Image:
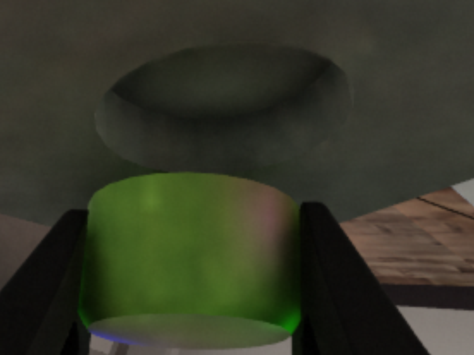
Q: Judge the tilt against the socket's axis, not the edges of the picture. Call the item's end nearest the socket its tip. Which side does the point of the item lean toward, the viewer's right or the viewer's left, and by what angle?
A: The viewer's right, 7.3°

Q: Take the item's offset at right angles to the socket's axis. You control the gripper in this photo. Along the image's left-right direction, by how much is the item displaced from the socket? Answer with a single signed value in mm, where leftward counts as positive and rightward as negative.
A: +5.7 mm

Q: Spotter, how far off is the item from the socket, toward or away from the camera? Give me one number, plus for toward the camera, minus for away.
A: -12.1 mm
